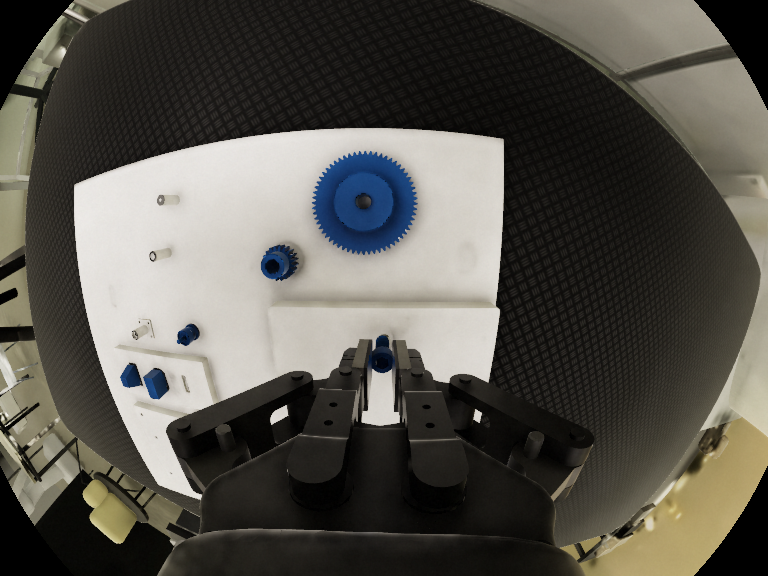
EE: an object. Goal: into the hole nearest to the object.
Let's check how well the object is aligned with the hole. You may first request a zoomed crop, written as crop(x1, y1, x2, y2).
crop(320, 300, 420, 400)
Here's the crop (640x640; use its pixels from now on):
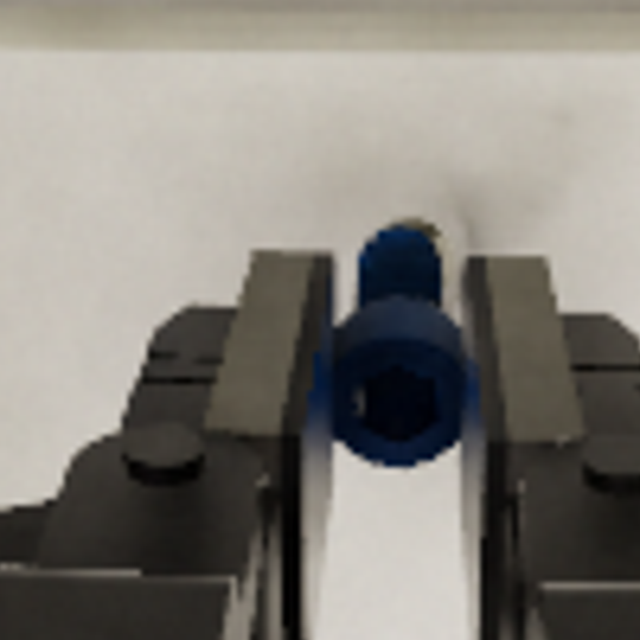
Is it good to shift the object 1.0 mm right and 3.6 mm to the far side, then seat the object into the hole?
Yes. It's already straight, so go ahead.
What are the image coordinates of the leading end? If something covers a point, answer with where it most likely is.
x=399, y=262
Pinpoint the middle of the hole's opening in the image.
x=410, y=262
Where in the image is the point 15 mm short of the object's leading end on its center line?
x=398, y=333
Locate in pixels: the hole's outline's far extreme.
x=411, y=303
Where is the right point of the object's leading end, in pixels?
x=441, y=260
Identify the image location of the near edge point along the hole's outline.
x=408, y=220
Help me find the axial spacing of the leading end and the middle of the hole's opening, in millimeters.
7.6
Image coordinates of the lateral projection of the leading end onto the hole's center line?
x=411, y=295
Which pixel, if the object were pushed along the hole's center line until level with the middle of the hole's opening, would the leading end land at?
x=398, y=230
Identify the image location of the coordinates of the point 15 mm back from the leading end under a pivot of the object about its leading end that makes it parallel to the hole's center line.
x=401, y=333
